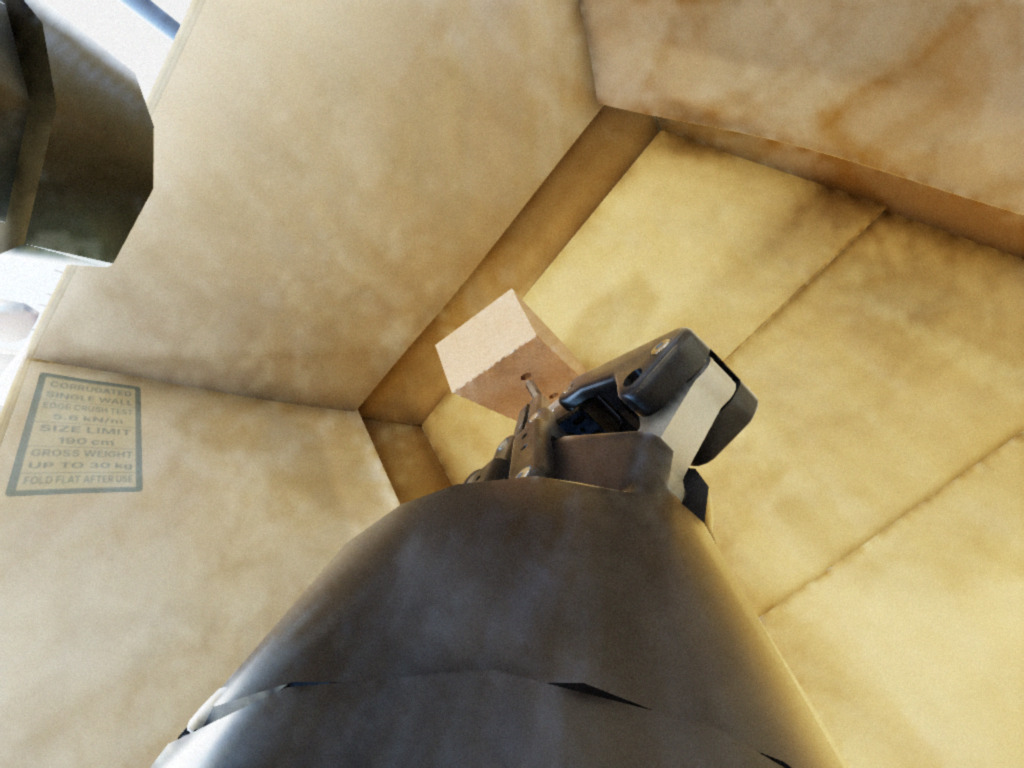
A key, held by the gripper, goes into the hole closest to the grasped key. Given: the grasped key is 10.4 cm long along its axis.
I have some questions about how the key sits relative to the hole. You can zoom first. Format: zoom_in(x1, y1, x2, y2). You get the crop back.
zoom_in(470, 340, 570, 440)
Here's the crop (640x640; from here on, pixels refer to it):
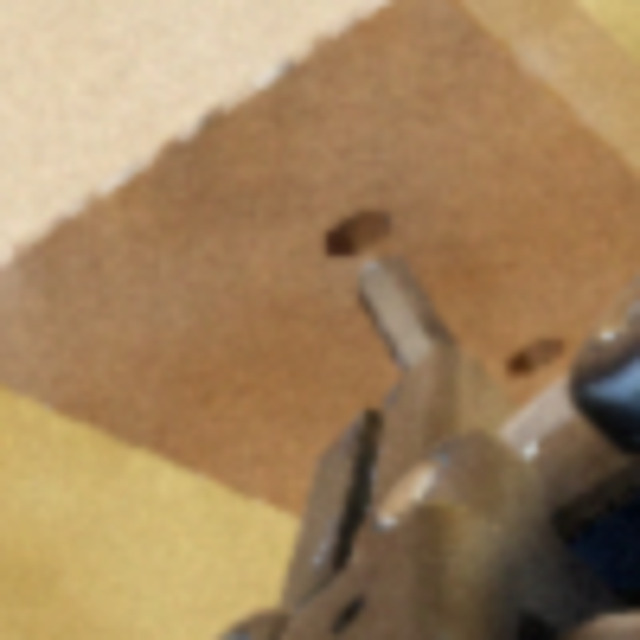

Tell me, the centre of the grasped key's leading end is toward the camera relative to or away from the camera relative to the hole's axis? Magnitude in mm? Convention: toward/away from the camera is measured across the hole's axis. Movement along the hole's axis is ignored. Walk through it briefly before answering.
Leading end at (379, 276), hole at (358, 234)
Gap along the axis ≈ 2.3 mm
Pushed straight in, it lands at (369, 255)
Its miss has a component of 24.4 px away from the camera
Scale that way ≈ 5.51 px/mm
Offset = 24.4 / 5.51 = 4.4 mm
Final answer: 4.4 mm away
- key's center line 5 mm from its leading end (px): (404, 316)
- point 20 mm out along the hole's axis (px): (450, 426)
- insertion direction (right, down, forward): [-0.36, -0.80, 0.48]
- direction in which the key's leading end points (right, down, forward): [-0.39, -0.70, 0.60]
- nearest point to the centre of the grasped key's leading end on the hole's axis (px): (368, 255)
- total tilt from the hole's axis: 9 degrees
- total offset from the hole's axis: 4.4 mm
